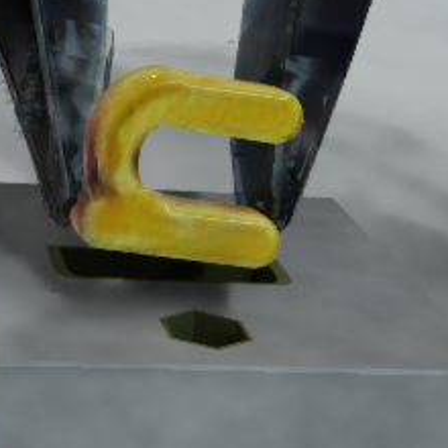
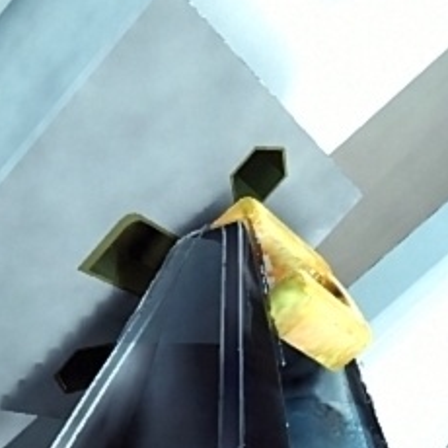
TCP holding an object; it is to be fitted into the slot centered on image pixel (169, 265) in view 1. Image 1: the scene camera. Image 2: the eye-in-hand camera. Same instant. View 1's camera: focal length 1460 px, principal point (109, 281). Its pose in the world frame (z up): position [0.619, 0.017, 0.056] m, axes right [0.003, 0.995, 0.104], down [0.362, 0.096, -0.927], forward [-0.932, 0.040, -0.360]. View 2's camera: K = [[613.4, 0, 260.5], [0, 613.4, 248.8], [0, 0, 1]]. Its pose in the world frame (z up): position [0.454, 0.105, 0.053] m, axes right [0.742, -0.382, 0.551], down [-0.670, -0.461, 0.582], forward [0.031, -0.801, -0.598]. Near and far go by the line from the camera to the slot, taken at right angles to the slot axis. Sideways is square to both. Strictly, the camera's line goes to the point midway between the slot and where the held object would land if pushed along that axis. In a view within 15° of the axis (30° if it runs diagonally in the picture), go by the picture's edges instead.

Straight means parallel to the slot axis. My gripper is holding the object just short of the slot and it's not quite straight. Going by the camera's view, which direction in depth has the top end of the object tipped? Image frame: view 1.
Away from the camera
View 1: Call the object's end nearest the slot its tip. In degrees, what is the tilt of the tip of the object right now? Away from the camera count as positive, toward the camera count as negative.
-9°
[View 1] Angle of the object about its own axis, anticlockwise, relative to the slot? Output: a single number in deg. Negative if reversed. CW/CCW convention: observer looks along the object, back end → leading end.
-1
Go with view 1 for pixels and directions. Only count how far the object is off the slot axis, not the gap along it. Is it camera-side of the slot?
Yes.
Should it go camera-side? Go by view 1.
No.
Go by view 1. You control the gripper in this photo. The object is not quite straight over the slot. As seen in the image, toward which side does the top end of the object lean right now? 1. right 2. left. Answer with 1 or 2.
1
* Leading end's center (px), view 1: (171, 255)
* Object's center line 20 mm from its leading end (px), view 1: (202, 85)
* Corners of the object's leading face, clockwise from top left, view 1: (69, 235), (257, 260), (273, 274), (78, 248)
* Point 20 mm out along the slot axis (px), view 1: (188, 113)
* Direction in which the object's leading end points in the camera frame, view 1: [-0.17, 0.96, 0.22]
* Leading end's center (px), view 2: (268, 239)
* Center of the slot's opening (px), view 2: (172, 274)
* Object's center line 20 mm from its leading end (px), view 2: (333, 336)
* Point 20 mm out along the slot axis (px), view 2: (240, 363)
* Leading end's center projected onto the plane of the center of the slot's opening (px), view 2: (245, 215)
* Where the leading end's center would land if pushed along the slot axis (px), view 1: (164, 307)
